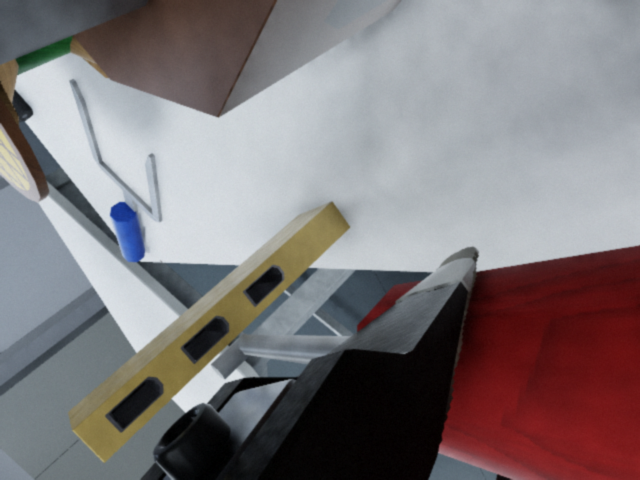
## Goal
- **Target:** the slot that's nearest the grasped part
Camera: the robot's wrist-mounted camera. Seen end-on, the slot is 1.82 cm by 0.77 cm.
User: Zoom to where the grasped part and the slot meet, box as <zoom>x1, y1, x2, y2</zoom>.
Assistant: <zoom>190, 230, 400, 440</zoom>
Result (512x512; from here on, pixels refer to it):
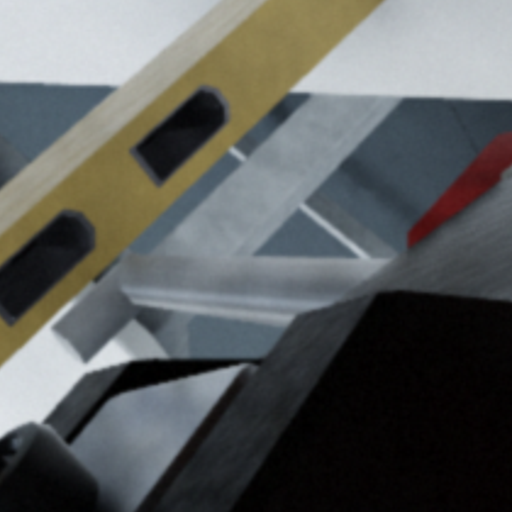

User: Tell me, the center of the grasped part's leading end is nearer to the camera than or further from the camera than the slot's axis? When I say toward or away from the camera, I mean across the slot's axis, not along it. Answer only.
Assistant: further

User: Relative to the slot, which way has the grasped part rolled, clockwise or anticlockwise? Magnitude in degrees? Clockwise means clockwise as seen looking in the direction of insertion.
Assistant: 0.1° clockwise

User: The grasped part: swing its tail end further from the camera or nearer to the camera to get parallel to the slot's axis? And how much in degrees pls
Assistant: 5.6° further

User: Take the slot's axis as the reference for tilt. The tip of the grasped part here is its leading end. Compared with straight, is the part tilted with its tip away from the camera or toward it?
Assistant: It's tilted with its tip away from the camera.

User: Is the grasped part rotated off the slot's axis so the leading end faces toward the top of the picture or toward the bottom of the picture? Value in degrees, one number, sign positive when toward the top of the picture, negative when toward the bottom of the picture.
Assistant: -0.6
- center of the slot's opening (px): (42, 262)
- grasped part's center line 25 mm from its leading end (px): (155, 311)
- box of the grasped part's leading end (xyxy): [50, 256, 152, 357]
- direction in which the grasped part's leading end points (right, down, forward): [-0.43, 0.18, 0.88]
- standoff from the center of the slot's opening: 20.4 mm
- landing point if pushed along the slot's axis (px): (62, 294)
